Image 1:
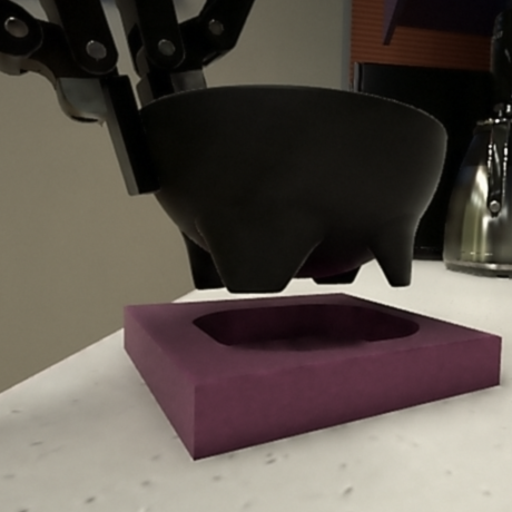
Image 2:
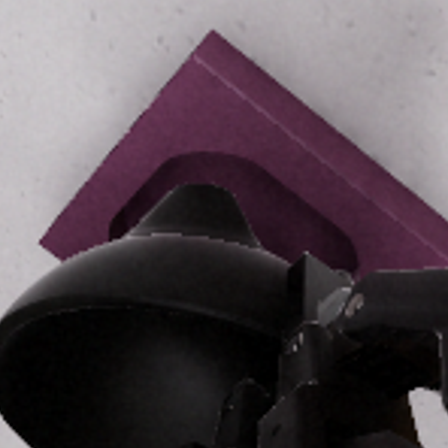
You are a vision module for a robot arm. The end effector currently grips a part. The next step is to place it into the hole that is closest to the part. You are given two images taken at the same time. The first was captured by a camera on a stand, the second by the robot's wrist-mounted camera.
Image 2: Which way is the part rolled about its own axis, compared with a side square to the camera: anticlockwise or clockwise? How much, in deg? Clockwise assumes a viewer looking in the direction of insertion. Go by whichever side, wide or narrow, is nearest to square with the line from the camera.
Clockwise, 27 degrees

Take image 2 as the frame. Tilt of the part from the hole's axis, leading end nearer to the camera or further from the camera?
Nearer

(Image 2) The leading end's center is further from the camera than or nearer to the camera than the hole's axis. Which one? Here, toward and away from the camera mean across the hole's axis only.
Nearer

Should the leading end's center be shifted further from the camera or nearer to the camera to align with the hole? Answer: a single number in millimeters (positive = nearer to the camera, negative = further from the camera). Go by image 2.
-3
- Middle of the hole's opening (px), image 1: (308, 322)
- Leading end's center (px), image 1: (302, 288)
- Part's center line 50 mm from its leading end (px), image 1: (301, 168)
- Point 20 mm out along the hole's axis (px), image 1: (309, 275)
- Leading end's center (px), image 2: (221, 283)
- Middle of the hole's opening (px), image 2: (228, 262)
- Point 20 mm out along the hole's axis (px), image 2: (213, 299)
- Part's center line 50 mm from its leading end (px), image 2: (189, 402)
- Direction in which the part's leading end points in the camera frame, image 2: [0.17, -0.50, 0.85]
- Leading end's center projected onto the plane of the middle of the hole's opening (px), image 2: (232, 256)
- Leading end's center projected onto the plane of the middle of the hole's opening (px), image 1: (301, 323)
